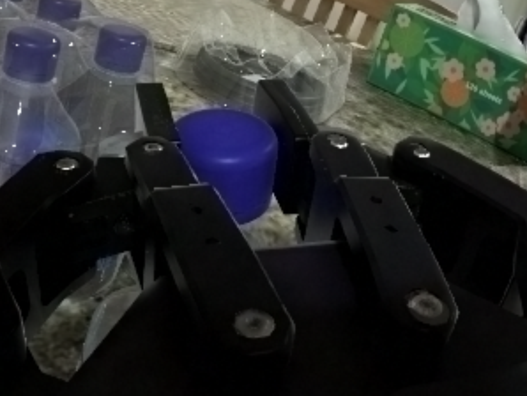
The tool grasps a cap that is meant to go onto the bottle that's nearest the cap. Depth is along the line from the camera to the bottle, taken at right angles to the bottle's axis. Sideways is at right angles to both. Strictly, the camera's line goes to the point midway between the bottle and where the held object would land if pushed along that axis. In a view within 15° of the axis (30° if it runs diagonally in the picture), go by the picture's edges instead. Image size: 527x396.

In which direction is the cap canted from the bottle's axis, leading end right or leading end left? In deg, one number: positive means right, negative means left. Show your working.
Leading end at [218, 194]
20 mm back along its center line: [223, 130]
If it were straight, that would be at [241, 130]
The difference has a component of 17.2 px left
At about 3.84 px/mm, that's 17.2 / 3.84 = 4.5 mm
Its upper end leans asin(4.5 / 20) = 13° that way, so its leading end points right
Final answer: 13

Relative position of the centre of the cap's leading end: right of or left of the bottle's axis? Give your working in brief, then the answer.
Leading end at [218, 194], bottle at [229, 241]
Gap along the axis ≈ 17.7 mm
Pushed straight on, it lands at [199, 244]
Its miss has a component of 26.8 px left
Scale that way ≈ 3.38 px/mm
Offset = 26.8 / 3.38 = 7.9 mm
Final answer: Left

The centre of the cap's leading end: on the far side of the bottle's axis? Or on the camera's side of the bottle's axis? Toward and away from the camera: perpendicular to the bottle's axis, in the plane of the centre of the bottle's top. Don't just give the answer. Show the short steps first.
Leading end at [218, 194], bottle at [229, 241]
Gap along the axis ≈ 17.7 mm
Pushed straight on, it lands at [199, 244]
Its miss has a component of 14.2 px towards the camera
Scale that way ≈ 1.85 px/mm
Offset = 14.2 / 1.85 = 7.7 mm
Final answer: Camera's side

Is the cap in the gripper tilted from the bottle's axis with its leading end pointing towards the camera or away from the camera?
Away

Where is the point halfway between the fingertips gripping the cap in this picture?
[207, 115]

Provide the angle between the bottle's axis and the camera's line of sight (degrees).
58°

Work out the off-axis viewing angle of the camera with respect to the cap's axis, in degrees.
55°
